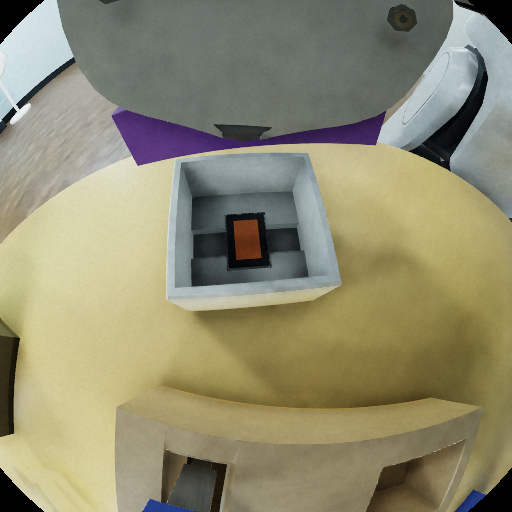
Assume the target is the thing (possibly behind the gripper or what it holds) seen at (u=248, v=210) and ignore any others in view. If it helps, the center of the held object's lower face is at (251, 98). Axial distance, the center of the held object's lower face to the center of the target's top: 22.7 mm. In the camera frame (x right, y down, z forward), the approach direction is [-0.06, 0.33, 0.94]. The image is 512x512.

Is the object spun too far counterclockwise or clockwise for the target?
Clockwise
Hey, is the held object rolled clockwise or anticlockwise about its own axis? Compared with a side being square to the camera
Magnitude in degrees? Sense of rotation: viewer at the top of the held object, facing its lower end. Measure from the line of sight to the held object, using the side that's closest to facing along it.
0 degrees
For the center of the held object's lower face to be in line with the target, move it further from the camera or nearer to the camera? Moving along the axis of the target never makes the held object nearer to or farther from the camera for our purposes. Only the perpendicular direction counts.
nearer
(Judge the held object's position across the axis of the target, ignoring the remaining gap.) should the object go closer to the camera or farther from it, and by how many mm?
closer to the camera, 34.8 mm
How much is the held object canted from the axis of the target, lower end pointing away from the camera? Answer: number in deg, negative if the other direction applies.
-8
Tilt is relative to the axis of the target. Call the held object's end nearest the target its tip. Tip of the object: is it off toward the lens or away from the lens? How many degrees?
Toward the lens, 8°
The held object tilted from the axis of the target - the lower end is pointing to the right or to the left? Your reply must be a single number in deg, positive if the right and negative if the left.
+8
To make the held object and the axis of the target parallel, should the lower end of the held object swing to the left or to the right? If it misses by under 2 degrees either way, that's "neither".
left
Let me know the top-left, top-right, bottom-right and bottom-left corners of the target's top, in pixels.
(174, 157), (309, 151), (343, 283), (164, 298)
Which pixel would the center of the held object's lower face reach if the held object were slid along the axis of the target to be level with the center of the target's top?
(248, 142)
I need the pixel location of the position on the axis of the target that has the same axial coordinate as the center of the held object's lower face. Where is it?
(251, 166)
